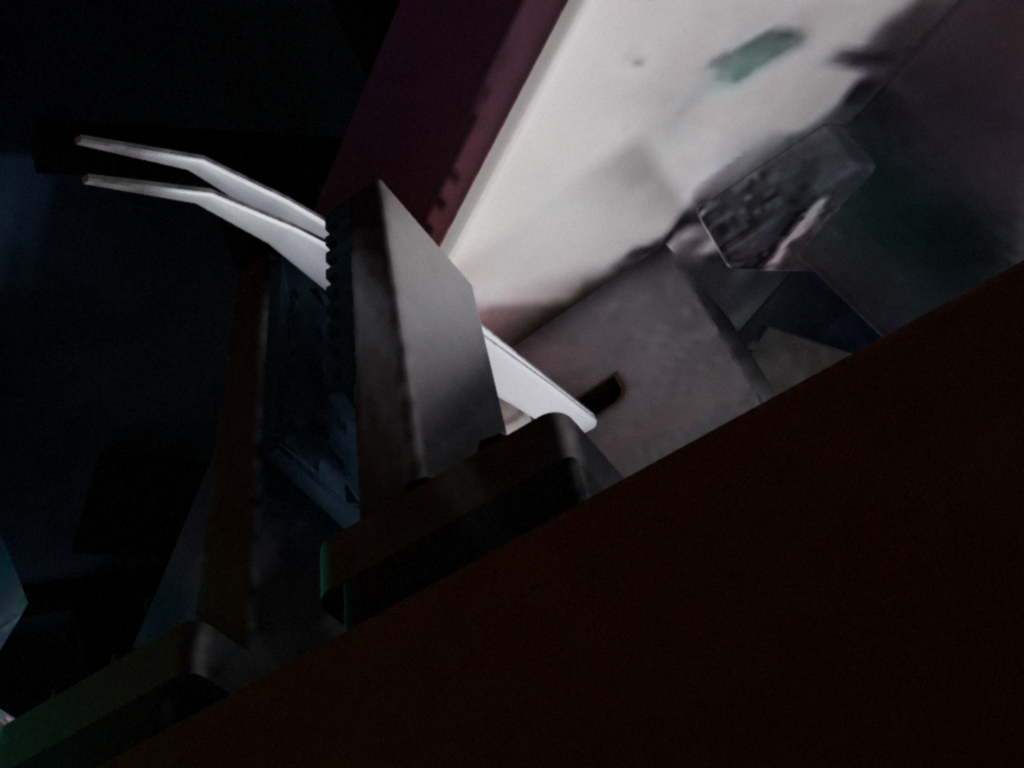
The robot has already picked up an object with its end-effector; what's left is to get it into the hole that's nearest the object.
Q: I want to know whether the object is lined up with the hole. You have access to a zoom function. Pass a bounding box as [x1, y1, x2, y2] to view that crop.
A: [450, 330, 650, 530]
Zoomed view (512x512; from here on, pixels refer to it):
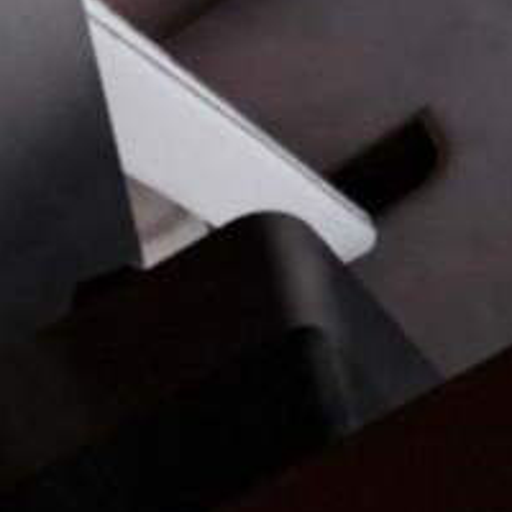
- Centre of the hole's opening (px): x=377, y=178
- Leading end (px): x=340, y=253
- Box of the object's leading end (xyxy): [298, 222, 381, 280]
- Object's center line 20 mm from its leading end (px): x=240, y=188
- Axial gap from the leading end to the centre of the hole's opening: 13 mm
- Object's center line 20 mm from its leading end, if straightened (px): x=236, y=183
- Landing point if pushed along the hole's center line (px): x=399, y=293

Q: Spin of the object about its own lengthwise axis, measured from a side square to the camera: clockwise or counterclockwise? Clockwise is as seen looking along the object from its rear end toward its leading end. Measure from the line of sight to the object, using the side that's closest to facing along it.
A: Clockwise

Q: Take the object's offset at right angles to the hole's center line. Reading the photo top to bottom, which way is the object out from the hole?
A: Toward the bottom

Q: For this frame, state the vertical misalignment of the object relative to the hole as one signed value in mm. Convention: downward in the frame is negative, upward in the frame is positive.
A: -11 mm

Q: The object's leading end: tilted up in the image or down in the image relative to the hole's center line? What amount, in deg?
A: 1 degree up

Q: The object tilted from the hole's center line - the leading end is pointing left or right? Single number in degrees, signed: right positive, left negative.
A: -1

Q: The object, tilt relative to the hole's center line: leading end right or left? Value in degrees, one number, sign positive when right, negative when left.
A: -1

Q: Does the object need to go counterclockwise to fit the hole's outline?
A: Yes

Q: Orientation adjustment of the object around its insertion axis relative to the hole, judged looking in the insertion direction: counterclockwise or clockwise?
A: counterclockwise
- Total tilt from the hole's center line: 2 degrees
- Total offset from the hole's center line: 11 mm
